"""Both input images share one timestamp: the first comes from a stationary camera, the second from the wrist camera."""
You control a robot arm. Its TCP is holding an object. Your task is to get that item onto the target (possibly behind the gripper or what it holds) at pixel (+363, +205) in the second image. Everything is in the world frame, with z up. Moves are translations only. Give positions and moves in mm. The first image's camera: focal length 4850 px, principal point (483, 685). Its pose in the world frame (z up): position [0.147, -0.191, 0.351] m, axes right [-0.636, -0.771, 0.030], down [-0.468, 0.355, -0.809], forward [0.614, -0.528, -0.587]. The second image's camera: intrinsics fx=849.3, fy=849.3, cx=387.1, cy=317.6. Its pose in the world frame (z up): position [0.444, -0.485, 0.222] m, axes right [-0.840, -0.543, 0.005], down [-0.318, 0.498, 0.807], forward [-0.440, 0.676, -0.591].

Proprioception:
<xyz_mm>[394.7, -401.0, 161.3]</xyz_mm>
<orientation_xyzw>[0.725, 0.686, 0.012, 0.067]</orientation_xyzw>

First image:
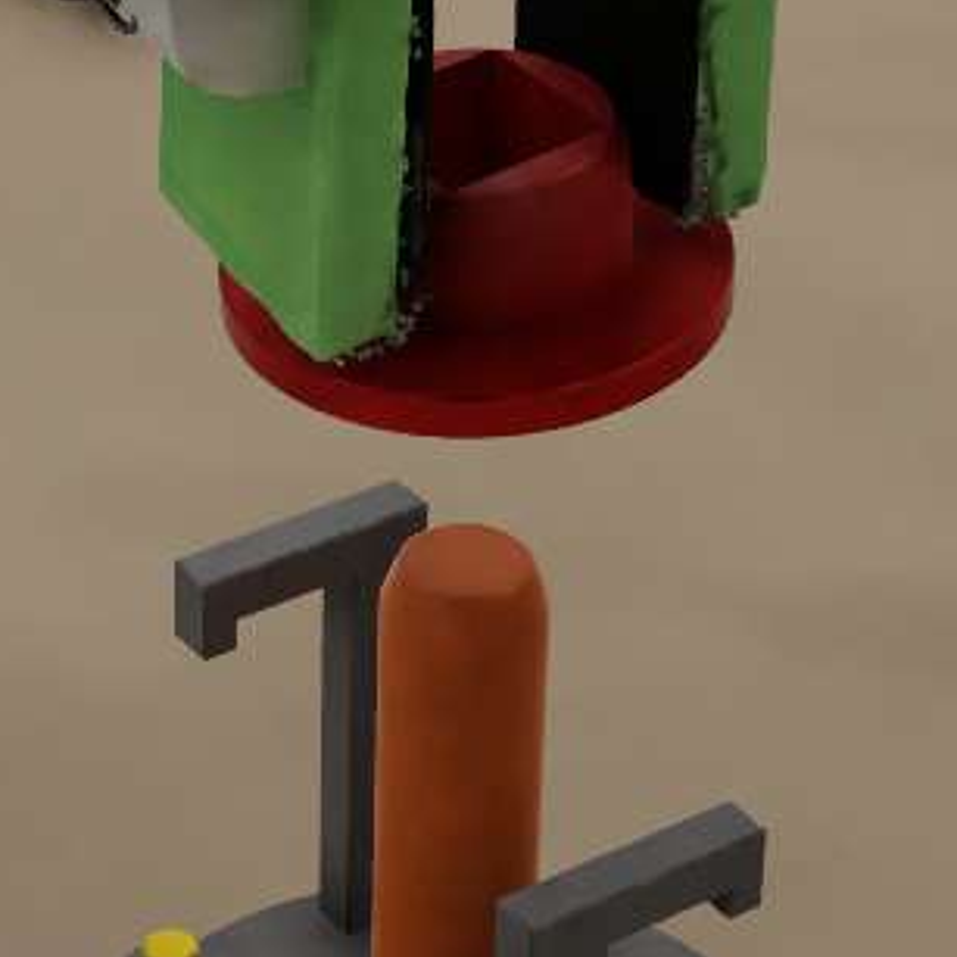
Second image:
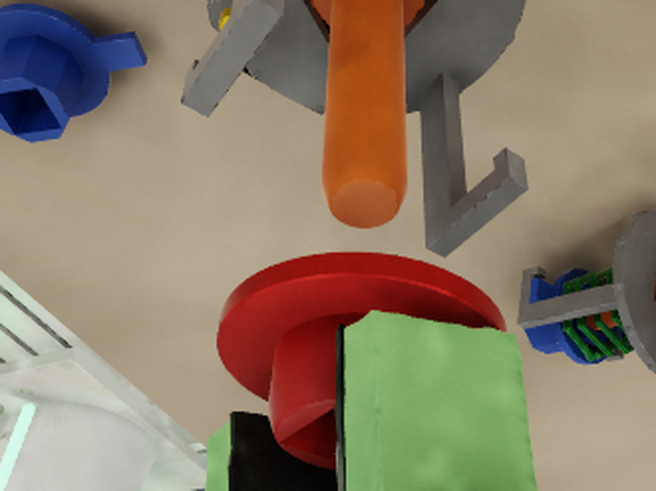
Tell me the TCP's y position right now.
-401.0 mm
